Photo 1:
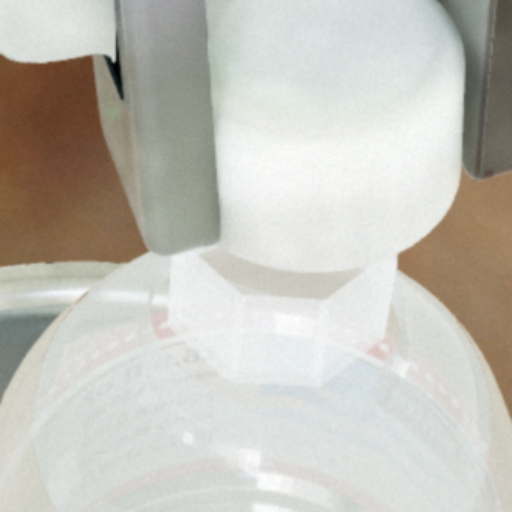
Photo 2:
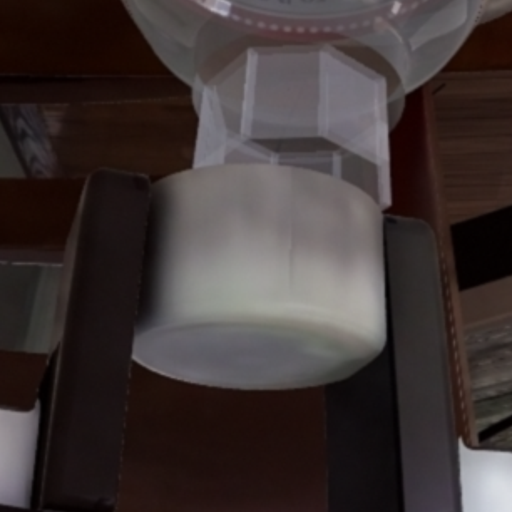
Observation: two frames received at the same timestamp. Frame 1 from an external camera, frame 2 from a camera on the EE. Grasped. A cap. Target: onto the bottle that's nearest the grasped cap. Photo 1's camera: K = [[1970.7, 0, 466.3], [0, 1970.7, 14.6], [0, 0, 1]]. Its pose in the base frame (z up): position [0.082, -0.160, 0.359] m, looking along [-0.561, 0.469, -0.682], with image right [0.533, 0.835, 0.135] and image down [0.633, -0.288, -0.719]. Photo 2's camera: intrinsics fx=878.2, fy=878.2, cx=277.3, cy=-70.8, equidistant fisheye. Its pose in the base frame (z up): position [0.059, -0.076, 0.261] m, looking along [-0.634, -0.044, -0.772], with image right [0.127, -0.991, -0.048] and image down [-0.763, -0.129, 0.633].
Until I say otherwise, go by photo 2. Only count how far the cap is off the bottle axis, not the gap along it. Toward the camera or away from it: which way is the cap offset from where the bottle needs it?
Away
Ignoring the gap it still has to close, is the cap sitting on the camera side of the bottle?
No
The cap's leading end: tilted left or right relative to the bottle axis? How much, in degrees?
2 degrees left
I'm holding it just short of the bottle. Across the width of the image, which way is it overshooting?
To the left.
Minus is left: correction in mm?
4.2 mm
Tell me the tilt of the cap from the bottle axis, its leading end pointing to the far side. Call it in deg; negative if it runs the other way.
-5
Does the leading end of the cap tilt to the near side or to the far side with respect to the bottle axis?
Near side
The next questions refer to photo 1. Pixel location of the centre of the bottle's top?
[287, 220]
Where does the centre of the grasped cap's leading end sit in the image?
[316, 165]
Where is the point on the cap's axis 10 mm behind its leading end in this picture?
[316, 95]
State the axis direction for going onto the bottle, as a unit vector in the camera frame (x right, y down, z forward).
[-0.14, 0.72, 0.68]
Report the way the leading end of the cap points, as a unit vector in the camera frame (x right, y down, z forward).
[-0.05, 0.76, 0.65]
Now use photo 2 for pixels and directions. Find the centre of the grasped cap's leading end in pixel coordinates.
[256, 224]
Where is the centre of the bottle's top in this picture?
[294, 187]
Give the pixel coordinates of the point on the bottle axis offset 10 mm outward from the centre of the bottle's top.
[291, 260]
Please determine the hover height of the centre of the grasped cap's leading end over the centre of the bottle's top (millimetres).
4.6
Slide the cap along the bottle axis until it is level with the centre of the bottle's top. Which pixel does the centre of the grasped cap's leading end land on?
[258, 192]
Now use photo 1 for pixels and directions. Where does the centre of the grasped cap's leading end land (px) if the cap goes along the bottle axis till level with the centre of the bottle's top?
[312, 194]
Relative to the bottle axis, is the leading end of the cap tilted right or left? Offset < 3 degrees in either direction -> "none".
Right
